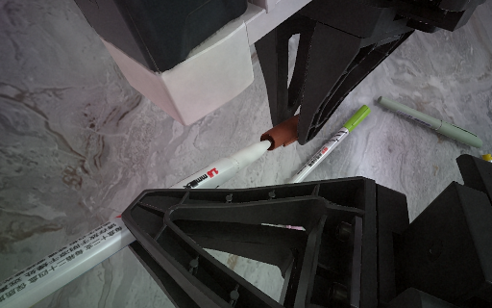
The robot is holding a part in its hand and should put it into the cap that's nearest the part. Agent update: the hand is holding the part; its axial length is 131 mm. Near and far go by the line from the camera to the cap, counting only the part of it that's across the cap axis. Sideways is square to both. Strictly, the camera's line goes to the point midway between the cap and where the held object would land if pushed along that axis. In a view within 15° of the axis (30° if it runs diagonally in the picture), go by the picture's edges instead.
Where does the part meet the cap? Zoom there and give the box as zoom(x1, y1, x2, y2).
zoom(220, 90, 320, 190)
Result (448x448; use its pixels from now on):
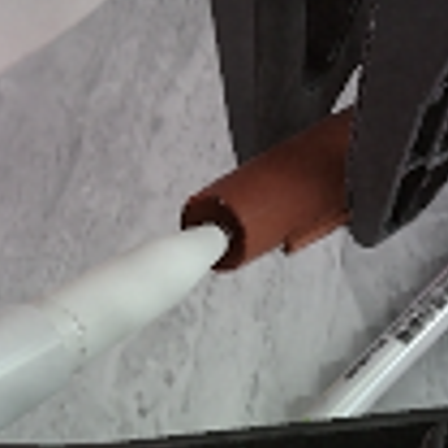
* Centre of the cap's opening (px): (212, 233)
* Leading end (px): (227, 231)
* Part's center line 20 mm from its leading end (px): (111, 301)
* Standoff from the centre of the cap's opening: 7 mm
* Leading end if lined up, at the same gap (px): (174, 256)
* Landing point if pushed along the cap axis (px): (265, 208)

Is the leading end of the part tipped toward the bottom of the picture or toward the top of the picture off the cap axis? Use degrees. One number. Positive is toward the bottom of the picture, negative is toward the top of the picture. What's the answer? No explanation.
0

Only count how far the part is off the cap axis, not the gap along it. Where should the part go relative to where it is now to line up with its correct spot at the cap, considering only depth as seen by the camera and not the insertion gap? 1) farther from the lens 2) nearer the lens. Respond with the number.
1

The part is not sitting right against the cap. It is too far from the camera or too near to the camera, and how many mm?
Too near to the camera, by 10 mm.
